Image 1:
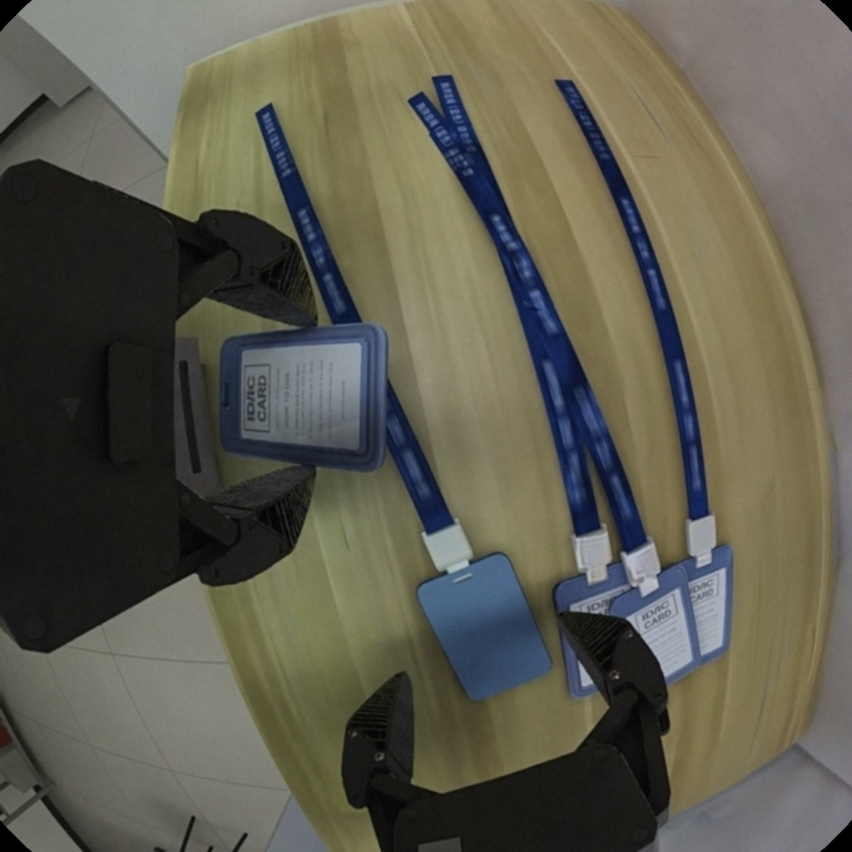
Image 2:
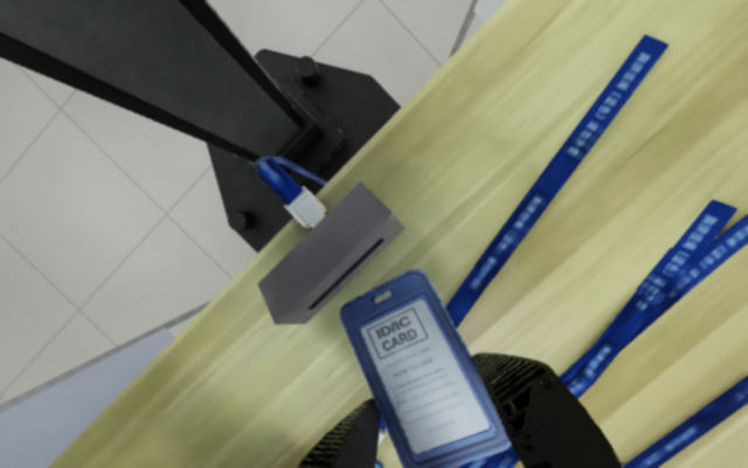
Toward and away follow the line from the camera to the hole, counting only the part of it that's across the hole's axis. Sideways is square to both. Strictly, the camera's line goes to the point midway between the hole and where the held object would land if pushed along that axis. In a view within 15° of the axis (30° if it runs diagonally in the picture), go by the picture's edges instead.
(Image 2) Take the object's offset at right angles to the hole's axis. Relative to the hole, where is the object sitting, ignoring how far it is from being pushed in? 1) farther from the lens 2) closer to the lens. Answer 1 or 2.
1
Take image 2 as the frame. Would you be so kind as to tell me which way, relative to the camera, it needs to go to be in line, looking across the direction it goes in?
Toward the camera
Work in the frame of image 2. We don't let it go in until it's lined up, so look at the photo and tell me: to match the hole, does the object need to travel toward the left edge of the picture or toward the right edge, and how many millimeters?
Toward the left edge, 12.5 mm
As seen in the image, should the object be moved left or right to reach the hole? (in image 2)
Left
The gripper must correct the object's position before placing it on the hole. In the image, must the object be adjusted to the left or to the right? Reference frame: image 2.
To the left
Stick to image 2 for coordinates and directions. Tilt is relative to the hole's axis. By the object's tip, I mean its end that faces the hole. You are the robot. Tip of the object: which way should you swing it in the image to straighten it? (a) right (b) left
b
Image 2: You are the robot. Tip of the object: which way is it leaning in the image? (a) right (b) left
a
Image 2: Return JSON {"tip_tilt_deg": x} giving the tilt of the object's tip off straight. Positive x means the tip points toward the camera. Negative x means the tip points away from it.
{"tip_tilt_deg": 17}
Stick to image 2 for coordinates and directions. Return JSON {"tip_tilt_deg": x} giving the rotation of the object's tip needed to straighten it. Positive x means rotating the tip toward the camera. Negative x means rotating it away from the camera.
{"tip_tilt_deg": -17}
